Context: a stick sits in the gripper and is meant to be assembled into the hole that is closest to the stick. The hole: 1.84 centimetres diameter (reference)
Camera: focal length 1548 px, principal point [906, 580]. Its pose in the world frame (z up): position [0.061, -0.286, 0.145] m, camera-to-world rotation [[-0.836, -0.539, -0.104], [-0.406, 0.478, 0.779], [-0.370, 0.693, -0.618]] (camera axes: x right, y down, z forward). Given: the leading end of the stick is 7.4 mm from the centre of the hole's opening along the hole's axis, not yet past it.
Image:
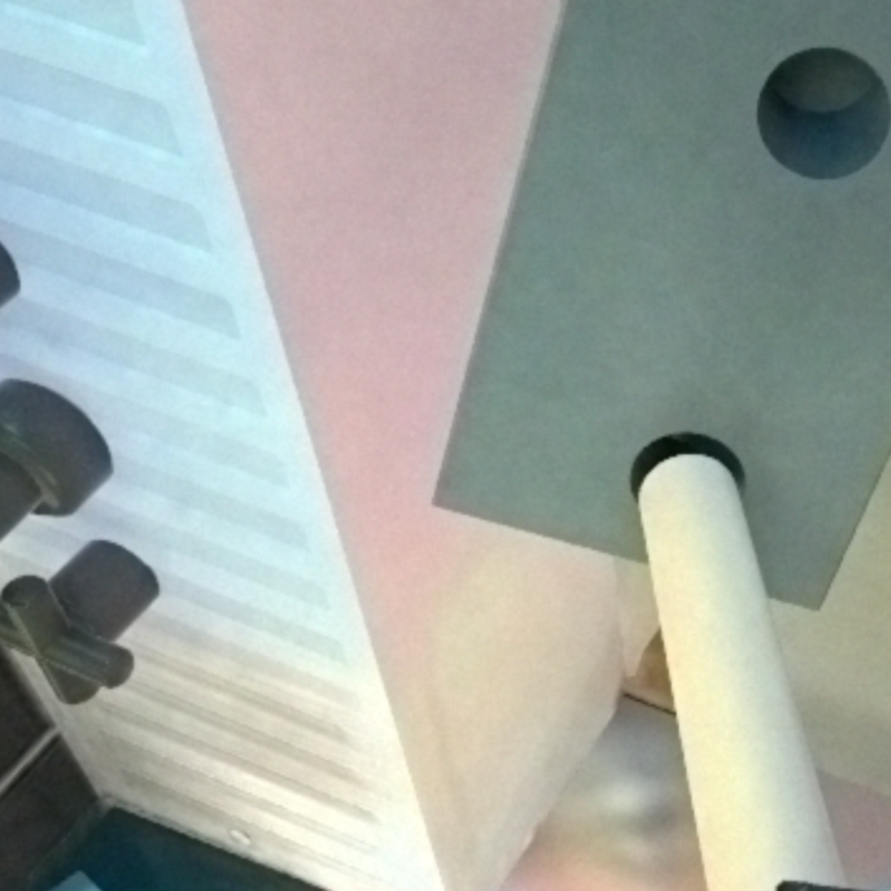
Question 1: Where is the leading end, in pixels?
[688, 495]
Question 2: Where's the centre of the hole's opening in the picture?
[688, 482]
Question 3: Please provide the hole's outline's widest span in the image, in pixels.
116 px
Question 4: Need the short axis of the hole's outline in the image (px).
97 px
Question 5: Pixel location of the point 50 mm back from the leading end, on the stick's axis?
[736, 698]
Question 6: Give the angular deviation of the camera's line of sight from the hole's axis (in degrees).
33 degrees
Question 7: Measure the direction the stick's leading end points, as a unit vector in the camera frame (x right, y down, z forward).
[-0.24, -0.56, 0.80]
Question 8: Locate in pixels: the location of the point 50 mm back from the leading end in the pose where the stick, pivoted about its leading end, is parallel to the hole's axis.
[666, 714]
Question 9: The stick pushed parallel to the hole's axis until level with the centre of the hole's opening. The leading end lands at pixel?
[690, 469]
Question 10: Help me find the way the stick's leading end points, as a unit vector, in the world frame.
[0.42, 0.45, -0.79]
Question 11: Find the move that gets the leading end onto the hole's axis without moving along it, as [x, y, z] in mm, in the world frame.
[-0.7, 2.3, 0.7]
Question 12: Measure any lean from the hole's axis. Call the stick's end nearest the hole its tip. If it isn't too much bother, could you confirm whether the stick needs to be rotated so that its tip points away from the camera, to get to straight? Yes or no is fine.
No
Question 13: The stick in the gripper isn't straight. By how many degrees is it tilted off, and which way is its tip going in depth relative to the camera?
3°, tip away from the camera
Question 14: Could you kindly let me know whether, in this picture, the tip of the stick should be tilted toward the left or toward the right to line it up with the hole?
The tip should be tilted toward the right.
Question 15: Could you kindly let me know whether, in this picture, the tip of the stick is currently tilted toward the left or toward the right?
The tip is tilted toward the left.
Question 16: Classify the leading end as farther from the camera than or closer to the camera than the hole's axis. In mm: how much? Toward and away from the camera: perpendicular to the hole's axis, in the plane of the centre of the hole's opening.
closer, 2.4 mm
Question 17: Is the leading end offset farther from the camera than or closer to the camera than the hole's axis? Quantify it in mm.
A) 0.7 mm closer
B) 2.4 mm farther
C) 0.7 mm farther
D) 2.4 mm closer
D
